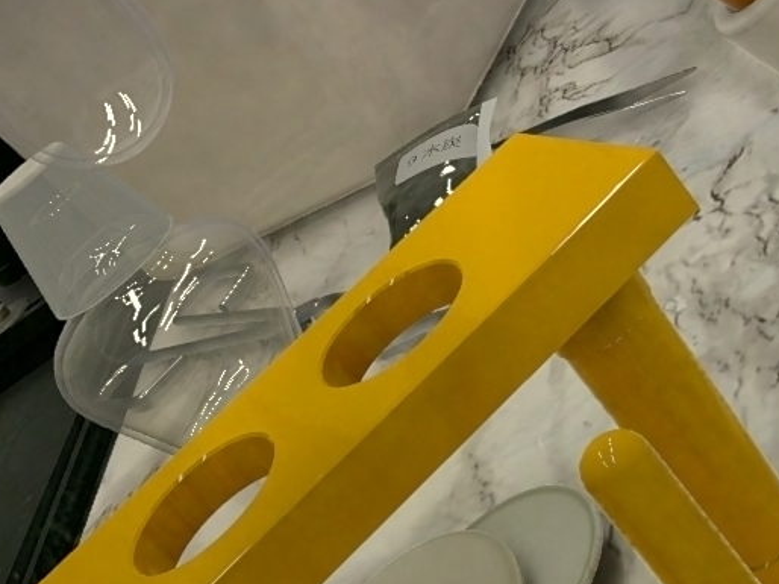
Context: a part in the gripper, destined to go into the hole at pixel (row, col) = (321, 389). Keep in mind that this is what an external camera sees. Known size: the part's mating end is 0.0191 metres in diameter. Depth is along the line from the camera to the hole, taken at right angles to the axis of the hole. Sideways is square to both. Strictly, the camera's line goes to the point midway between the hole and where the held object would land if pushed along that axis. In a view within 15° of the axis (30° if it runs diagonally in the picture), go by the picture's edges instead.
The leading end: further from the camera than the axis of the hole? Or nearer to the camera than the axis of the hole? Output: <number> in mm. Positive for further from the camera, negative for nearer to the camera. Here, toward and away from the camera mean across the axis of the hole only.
-10.1
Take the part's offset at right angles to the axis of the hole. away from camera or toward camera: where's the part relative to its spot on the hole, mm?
toward camera, 10.1 mm
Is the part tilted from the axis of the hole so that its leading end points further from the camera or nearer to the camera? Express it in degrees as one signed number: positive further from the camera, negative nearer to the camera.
-8.2
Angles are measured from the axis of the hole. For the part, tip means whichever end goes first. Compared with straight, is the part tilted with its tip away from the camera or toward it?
It's tilted with its tip toward the camera.
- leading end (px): (139, 153)
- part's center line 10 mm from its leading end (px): (75, 74)
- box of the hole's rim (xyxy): [321, 261, 461, 385]
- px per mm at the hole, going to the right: 8.0
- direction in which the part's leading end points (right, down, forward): [0.57, 0.75, 0.33]
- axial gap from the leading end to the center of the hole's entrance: 37.0 mm
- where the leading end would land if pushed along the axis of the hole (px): (356, 392)
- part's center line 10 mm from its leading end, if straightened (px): (72, 78)
